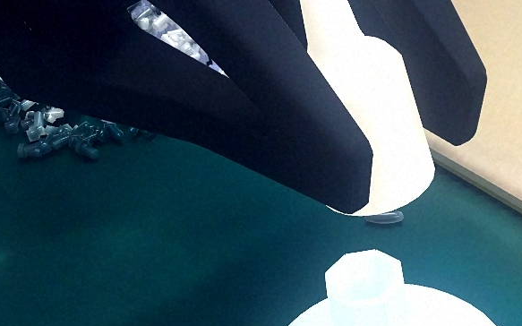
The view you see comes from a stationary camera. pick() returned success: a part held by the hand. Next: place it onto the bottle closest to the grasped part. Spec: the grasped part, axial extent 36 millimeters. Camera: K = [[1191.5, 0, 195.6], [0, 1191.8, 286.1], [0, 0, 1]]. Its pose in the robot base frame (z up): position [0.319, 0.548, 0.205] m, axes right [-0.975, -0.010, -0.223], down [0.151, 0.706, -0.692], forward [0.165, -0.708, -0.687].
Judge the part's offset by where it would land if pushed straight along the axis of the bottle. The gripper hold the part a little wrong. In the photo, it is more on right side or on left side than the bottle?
Right side

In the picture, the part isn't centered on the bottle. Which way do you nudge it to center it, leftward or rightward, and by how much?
Leftward, 4.3 mm

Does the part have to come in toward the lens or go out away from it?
out

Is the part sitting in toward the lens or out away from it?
in

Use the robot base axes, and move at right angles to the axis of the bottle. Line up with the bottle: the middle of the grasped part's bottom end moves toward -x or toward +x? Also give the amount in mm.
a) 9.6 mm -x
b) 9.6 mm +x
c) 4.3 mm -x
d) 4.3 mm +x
d

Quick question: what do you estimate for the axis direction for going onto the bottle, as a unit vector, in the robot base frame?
[0.00, 0.00, -1.00]

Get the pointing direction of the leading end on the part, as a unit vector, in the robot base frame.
[-0.08, 0.10, -0.99]

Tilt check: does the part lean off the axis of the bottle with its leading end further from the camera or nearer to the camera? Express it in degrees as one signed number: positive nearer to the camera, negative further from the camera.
5.8

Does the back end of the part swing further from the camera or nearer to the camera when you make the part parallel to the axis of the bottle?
Nearer

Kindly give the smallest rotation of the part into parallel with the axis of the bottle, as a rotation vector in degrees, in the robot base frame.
[-6, -5, 0]

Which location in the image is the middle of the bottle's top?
(364, 277)

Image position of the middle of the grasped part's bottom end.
(376, 179)

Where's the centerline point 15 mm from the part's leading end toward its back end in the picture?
(353, 93)

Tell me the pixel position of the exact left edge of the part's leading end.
(319, 193)

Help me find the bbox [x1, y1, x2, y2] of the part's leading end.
[319, 145, 434, 216]

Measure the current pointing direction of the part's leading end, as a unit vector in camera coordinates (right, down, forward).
[0.30, 0.74, 0.60]

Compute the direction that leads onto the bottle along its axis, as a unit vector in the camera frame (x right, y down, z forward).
[0.22, 0.69, 0.69]

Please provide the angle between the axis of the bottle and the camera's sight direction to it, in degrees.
45.1°

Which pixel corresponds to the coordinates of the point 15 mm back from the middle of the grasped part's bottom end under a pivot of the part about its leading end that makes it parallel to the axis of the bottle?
(363, 97)

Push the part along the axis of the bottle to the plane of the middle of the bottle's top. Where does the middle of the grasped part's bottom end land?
(392, 278)
